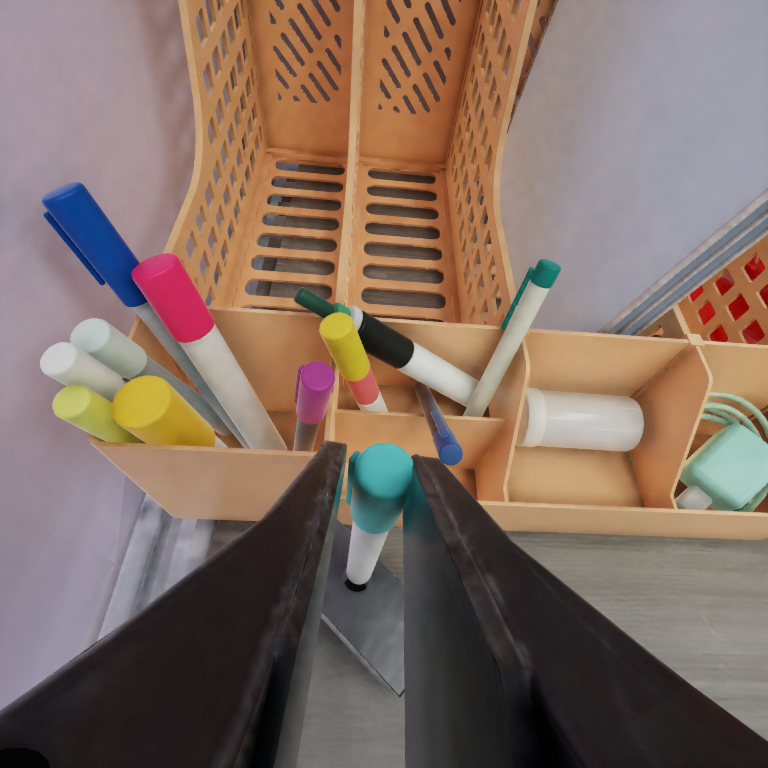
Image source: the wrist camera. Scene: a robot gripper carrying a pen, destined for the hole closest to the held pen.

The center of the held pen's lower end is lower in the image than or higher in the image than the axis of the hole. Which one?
Higher
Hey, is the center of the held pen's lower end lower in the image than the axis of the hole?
No
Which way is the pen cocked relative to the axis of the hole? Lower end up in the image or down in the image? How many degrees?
1° down
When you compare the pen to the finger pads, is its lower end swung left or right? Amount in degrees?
1° left
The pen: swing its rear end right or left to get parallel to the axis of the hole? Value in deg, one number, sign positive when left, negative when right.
0
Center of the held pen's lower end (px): (359,571)
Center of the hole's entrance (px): (357,576)
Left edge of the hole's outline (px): (343,576)
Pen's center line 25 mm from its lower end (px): (362,558)
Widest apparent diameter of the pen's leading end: 27 px
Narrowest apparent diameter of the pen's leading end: 25 px
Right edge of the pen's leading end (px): (371,571)
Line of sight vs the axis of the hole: 9°
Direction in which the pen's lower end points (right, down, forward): [-0.10, 0.54, 0.84]
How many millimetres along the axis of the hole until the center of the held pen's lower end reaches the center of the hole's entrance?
Unclear when looking along the axis: roughly 0 to 19 mm. A side view would help.
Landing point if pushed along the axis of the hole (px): (358,571)
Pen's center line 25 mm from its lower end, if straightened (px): (362,558)
